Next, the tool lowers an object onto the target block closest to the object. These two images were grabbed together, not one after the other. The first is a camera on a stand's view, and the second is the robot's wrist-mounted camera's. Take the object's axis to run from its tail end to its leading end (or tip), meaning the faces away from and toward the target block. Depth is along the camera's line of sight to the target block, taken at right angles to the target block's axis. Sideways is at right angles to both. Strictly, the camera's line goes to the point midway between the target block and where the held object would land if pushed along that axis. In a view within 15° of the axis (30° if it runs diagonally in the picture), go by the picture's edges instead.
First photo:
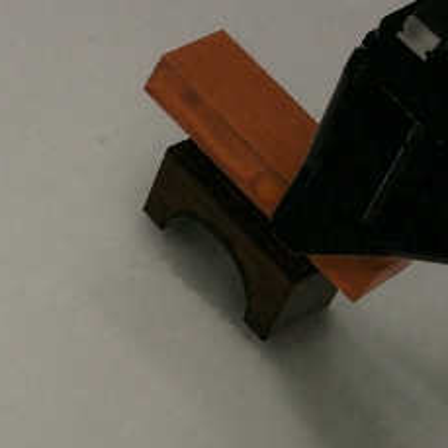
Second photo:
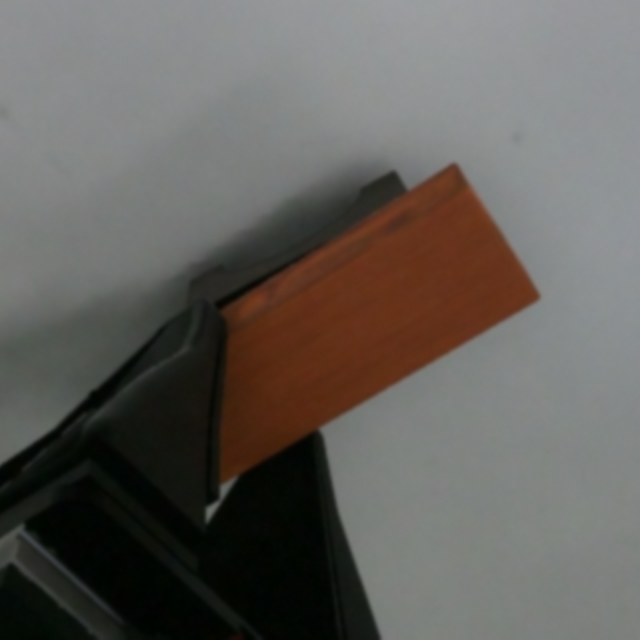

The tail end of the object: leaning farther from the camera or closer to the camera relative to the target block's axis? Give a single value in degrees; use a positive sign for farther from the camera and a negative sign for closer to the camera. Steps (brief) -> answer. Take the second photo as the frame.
If it were straight, the object would be seen about 21° from end-on
It's seen about 30° from end-on
Its tail end leans 30 - 21 = 9° farther from the camera, so its leading end points closer to the camera
=> +9
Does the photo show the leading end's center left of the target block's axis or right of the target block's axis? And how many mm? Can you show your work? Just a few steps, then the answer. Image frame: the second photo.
Leading end at (311, 324), target block at (325, 313)
Gap along the axis ≈ 12.1 mm
Pushed straight on, it lands at (308, 305)
Its miss has a component of 14.7 px left
Scale that way ≈ 4.42 px/mm
Offset = 14.7 / 4.42 = 3.3 mm
=> Left, 3.3 mm
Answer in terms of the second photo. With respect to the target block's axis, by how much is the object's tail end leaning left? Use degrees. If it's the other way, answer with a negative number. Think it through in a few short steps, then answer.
Leading end at (311, 324)
10 mm back along its center line: (314, 349)
If it were straight, that would be at (314, 342)
The difference has a component of 1.1 px left
At about 4.9 px/mm, that's 1.1 / 4.9 = 0.2 mm
Its tail end leans asin(0.2 / 10) = 1° that way, so its leading end points right
=> +1
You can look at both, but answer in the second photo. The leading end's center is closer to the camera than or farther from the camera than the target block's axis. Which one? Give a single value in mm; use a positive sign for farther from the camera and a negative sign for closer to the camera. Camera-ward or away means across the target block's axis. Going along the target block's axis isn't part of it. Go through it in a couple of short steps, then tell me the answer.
The second photo: leading end at (311, 324), target block at (325, 313)
The first photo: leading end at (274, 178), target block at (264, 196)
Let g be the gap along the axis, d the offset away from the second photo's camera, and s the offset to the right in the second photo
s ≈ -3.3 mm
In the second photo it looks 1.8 mm out along the axis: 0.35 g + 0.94 d + 0.02 s = 1.8
In the first photo it looks 5.9 mm out along the axis: 0.72 g + 0.45 d + 0.52 s = 5.9
Solving: g = 12.2 mm, d = -2.5 mm
=> -2.5
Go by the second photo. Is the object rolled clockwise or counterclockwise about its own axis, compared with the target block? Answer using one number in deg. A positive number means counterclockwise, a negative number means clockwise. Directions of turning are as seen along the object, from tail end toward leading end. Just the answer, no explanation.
+6
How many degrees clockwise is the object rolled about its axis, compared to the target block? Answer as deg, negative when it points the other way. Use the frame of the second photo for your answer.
-6
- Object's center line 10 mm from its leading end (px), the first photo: (290, 155)
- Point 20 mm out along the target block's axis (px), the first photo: (286, 151)
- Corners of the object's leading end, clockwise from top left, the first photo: (141, 89), (202, 62), (407, 268), (352, 304)
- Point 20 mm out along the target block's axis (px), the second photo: (331, 347)
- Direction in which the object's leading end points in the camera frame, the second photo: [-0.04, -0.46, 0.89]
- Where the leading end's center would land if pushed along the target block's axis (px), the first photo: (261, 206)
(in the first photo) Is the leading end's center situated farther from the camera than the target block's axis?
No
